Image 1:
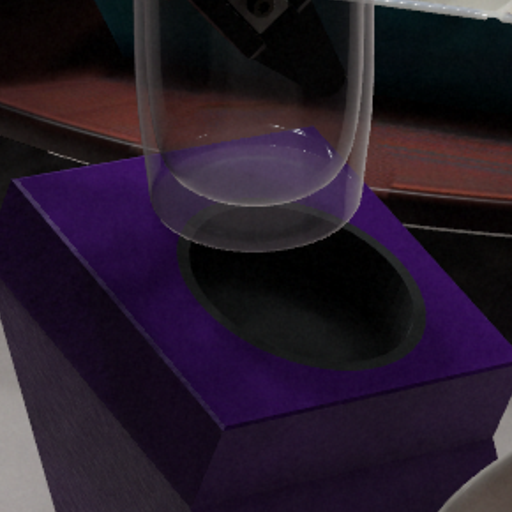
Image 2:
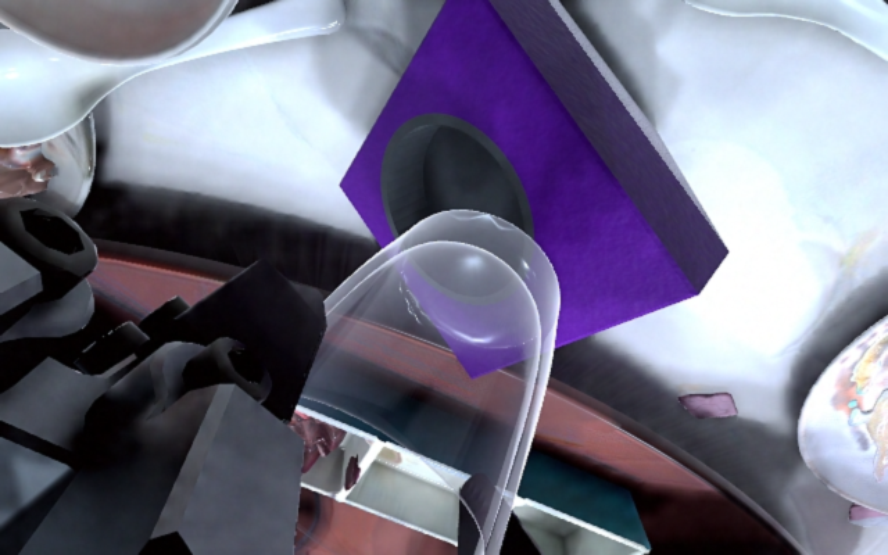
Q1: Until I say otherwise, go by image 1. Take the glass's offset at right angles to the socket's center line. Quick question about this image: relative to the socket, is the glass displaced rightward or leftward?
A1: It's displaced leftward.
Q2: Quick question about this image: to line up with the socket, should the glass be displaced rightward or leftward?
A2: It should be displaced rightward.
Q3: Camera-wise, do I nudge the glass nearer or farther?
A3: nearer
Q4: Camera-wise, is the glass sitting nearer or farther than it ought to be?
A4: farther
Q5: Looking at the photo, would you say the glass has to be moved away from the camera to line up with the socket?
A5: No
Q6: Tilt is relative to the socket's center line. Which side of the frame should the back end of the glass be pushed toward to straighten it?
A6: Right
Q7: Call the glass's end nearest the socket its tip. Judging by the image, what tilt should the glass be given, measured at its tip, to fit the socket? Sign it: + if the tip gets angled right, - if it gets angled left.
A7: -19°
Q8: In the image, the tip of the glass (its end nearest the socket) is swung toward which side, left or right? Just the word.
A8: right
